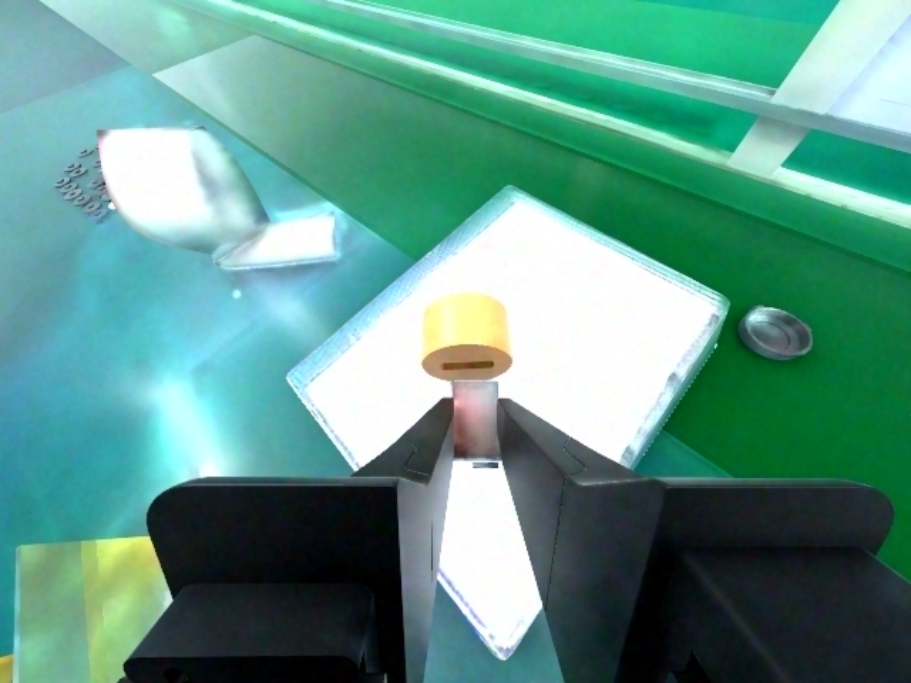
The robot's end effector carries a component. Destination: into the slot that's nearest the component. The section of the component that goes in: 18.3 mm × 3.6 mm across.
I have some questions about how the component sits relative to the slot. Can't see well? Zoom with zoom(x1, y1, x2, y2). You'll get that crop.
zoom(380, 330, 550, 500)
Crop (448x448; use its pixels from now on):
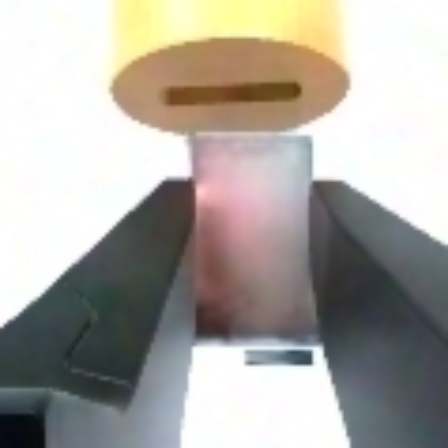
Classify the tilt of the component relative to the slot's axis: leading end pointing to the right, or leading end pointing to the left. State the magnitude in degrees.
1° right
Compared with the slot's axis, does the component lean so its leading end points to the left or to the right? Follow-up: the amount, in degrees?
1° right
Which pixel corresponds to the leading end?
[247, 135]
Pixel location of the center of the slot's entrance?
[229, 94]
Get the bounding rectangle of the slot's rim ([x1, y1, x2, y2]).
[158, 81, 301, 106]
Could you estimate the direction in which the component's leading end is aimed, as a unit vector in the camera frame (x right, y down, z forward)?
[0.00, -0.91, 0.41]
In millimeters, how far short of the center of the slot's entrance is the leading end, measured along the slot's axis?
6.7 mm
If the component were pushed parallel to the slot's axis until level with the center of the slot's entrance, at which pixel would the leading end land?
[245, 93]
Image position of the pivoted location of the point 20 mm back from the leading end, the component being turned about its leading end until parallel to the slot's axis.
[254, 276]
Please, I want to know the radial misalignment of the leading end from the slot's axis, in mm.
2.4
